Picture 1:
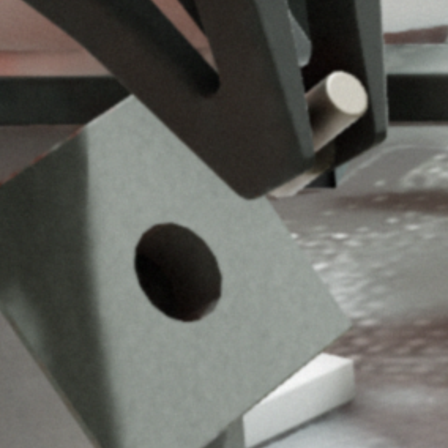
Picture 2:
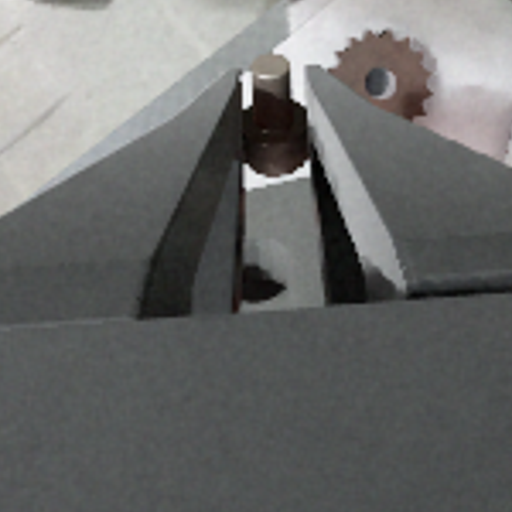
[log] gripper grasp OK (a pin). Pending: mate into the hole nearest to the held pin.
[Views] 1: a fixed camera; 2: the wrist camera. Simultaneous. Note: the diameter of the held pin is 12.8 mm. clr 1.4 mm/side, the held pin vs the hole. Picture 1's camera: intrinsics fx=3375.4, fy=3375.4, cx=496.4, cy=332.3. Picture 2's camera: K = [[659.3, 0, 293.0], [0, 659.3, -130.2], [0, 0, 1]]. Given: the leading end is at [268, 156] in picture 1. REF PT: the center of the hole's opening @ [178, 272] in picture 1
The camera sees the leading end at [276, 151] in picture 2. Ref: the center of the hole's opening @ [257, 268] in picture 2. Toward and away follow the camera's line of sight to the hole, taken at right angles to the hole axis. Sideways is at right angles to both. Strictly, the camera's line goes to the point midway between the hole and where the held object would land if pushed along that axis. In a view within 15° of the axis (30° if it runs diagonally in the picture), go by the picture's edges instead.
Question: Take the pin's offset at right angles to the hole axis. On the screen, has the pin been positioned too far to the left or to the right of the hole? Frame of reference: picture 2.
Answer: It has been positioned too far to the right.
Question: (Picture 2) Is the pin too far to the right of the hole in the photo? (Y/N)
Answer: Y
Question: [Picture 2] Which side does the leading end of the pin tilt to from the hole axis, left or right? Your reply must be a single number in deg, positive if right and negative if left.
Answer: +0.3
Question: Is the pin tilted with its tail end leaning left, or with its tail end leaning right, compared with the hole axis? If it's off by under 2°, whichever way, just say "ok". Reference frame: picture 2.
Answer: ok
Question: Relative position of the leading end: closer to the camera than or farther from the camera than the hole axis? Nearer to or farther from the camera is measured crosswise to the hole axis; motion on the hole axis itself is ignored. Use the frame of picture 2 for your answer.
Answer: closer
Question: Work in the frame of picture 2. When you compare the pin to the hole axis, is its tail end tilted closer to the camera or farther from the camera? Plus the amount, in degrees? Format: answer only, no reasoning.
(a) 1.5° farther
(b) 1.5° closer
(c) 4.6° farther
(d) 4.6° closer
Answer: d
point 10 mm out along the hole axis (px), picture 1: [216, 249]
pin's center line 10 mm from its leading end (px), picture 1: [308, 124]
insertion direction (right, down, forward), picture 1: [-0.63, 0.33, 0.70]
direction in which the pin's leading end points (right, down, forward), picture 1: [-0.59, 0.40, 0.70]
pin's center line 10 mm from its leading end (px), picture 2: [273, 108]
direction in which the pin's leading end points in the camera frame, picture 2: [0.04, 0.93, 0.37]
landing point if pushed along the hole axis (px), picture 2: [285, 295]
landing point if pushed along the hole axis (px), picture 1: [130, 242]
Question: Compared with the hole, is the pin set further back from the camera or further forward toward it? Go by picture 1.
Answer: Further forward
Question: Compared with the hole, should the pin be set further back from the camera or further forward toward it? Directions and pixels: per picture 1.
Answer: Further back
